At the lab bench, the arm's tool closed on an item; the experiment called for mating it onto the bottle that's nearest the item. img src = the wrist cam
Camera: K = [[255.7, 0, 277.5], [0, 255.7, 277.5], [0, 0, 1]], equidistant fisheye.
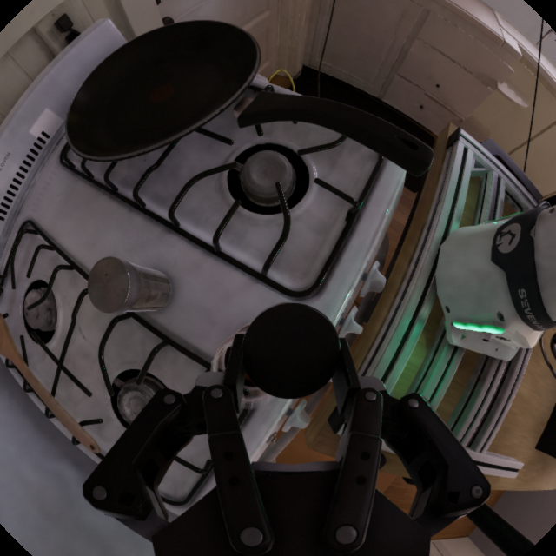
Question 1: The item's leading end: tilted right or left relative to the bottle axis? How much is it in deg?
1 deg left

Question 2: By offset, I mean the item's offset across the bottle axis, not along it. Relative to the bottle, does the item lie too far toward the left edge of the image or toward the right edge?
It lies too far toward the right edge.

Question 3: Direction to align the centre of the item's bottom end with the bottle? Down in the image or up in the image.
down

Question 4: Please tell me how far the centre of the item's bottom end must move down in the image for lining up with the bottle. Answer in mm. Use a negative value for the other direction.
19.5

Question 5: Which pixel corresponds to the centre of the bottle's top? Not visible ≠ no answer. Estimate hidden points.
(245, 376)

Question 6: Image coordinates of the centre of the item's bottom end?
(289, 346)

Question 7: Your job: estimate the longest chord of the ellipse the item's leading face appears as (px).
89

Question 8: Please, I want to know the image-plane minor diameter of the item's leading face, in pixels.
86

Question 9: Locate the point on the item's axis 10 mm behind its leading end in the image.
(290, 349)

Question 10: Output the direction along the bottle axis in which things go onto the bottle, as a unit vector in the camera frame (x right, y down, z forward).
[-0.02, 0.10, 1.00]

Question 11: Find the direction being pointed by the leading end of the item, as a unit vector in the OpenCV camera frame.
[-0.04, 0.08, 1.00]

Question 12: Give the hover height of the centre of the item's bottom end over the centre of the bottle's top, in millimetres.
5.7

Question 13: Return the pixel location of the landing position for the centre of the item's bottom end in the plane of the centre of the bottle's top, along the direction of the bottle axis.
(288, 344)
